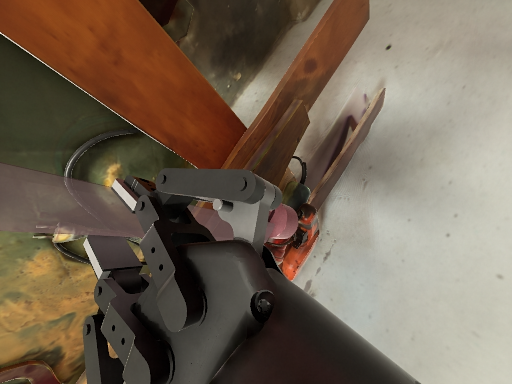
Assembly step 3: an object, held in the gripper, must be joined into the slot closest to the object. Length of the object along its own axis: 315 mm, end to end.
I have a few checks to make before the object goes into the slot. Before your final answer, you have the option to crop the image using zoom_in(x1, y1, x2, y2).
zoom_in(200, 200, 300, 300)
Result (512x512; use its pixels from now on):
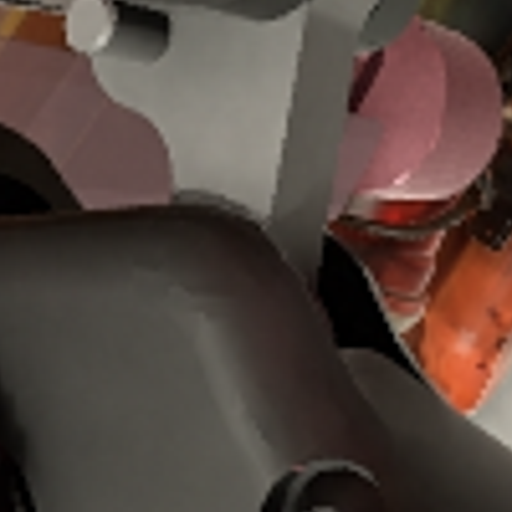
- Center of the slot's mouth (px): [357, 95]
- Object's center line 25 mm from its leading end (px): [317, 167]
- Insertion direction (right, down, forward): [0.54, 0.23, 0.81]
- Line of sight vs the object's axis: 29 degrees
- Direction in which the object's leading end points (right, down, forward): [0.54, 0.23, 0.81]
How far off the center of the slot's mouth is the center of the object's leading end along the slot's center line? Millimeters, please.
Can't tell exactly at this size: about 0 to 21 mm. A closer look would help.
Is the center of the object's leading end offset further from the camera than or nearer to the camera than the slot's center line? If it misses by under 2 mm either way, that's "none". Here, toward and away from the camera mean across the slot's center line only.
Nearer
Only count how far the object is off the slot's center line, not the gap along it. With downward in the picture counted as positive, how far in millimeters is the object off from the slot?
+23 mm
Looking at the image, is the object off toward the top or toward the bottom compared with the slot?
It's off toward the bottom of the image.
